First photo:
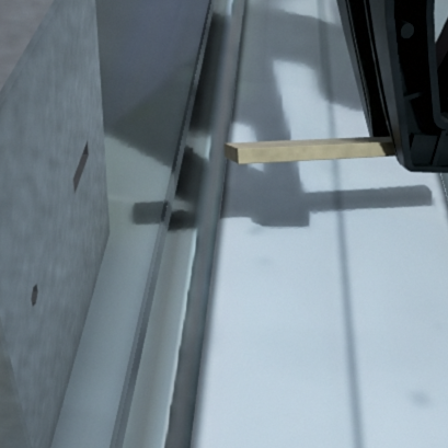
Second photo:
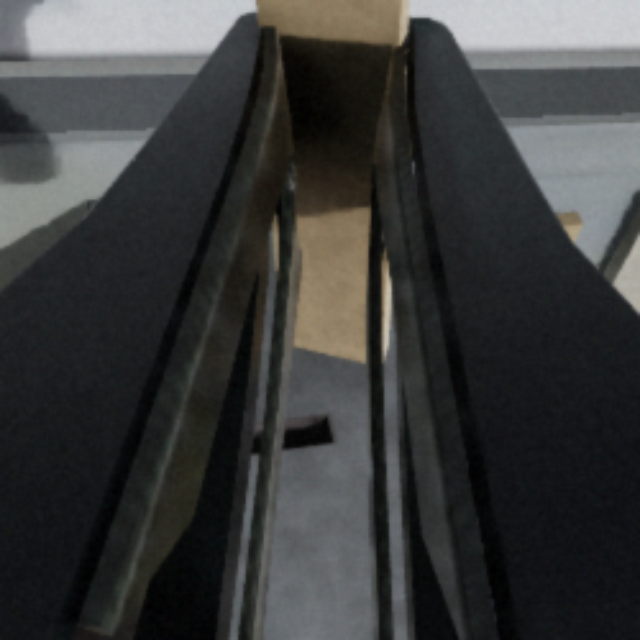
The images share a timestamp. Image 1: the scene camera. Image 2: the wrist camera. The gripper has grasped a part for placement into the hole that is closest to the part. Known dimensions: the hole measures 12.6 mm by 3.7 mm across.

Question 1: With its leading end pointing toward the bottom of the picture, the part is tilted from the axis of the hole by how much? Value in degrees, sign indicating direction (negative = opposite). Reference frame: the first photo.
9

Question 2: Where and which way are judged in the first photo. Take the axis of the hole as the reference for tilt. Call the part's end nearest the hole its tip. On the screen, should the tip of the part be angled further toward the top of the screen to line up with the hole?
Yes

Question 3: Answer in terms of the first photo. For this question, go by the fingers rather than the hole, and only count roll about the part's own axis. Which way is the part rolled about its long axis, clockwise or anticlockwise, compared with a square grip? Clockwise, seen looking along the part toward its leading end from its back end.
clockwise

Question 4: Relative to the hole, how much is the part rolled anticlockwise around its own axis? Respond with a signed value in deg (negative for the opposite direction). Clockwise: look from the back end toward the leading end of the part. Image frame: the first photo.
-30

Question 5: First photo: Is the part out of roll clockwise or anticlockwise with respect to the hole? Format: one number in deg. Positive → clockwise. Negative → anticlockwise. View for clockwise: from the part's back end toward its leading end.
30

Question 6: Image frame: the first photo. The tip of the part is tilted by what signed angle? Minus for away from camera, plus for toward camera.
+10°

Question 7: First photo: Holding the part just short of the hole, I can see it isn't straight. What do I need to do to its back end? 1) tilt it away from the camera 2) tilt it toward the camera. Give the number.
2

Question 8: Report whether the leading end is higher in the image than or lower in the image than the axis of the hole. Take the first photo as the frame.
higher

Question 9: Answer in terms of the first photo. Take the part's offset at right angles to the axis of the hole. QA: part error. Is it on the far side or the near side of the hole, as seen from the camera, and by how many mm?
Near side, 3 mm

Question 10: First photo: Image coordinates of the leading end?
[228, 153]

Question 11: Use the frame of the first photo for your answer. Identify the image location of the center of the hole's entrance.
[81, 166]

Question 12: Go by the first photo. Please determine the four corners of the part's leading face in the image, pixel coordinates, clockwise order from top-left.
[223, 143], [233, 149], [234, 164], [224, 157]

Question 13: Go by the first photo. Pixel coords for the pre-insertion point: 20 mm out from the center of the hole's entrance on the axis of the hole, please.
[182, 176]

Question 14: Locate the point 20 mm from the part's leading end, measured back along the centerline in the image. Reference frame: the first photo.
[323, 148]

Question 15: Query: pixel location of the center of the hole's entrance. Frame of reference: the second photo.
[283, 435]

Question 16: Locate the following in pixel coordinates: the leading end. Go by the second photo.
[334, 344]

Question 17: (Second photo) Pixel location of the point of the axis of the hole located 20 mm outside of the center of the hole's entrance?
[314, 339]

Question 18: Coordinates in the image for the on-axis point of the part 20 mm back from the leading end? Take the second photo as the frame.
[332, 236]

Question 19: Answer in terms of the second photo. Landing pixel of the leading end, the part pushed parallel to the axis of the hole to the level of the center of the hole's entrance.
[285, 487]

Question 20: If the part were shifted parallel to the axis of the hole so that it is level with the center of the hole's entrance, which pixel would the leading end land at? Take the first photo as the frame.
[79, 137]

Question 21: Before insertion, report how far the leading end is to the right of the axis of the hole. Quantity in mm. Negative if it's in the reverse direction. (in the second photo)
2
